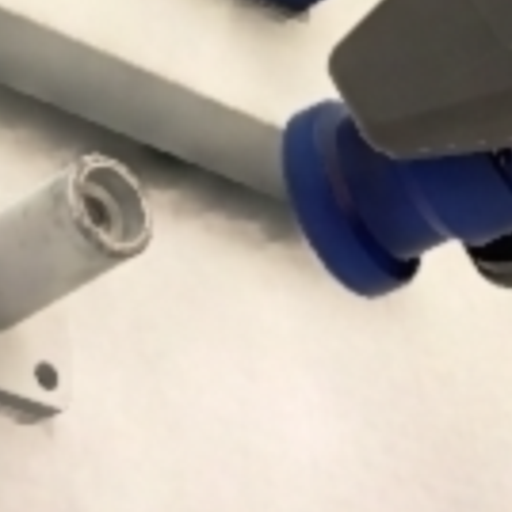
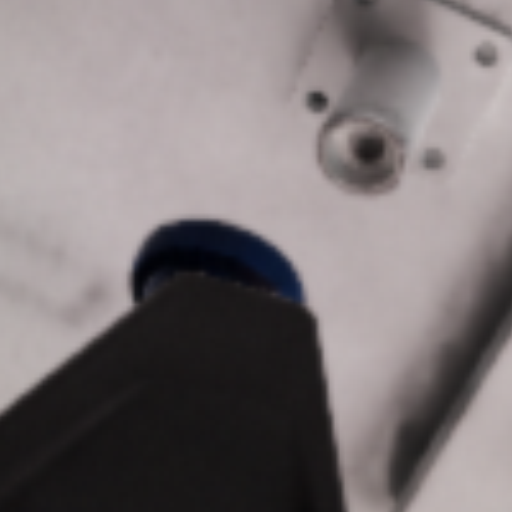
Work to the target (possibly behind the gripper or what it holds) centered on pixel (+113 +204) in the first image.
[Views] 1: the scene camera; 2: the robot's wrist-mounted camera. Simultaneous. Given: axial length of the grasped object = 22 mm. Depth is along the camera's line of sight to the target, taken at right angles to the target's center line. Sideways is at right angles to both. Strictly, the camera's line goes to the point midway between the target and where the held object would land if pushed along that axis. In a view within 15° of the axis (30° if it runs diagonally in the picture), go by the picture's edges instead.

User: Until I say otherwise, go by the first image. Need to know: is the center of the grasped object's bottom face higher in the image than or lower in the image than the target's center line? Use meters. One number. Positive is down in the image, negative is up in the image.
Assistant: +0.0081
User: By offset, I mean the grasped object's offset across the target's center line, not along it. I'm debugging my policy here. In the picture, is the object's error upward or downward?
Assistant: Downward
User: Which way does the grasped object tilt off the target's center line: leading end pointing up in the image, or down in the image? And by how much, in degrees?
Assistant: up, 5°
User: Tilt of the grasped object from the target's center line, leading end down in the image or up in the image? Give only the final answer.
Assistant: up
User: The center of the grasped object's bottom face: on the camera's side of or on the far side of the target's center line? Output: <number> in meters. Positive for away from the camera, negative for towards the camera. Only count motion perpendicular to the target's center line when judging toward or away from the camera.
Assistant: +0.0007
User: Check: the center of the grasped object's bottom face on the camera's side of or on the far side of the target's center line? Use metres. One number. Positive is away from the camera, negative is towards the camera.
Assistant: +0.0007
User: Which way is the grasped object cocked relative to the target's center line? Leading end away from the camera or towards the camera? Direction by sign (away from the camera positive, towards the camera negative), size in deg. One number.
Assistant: -15
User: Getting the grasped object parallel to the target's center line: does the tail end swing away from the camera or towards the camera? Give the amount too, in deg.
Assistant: towards, 15°
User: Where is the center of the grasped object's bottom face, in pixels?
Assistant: (332, 206)
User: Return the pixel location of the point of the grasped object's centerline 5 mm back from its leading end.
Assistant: (392, 179)
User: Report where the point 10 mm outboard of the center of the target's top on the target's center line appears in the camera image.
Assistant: (204, 149)
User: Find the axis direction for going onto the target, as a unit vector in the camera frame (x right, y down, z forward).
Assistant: [-0.68, 0.47, 0.56]
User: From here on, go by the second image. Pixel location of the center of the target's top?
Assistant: (361, 157)
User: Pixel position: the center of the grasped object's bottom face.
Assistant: (223, 276)
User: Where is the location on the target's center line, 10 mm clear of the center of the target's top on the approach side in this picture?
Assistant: (333, 214)
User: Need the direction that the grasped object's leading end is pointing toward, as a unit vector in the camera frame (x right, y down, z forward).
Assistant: [0.26, -0.77, 0.58]
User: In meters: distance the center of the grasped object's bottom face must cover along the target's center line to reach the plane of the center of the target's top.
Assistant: 0.0167 m
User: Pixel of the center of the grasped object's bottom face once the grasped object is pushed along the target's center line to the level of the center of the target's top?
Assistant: (277, 177)
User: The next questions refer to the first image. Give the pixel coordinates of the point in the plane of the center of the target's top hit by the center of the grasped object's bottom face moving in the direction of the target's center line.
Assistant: (174, 296)
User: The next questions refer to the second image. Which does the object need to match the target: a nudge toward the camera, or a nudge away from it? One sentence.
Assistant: It needs a nudge toward the camera.
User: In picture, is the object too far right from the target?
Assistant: No
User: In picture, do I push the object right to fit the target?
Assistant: Yes
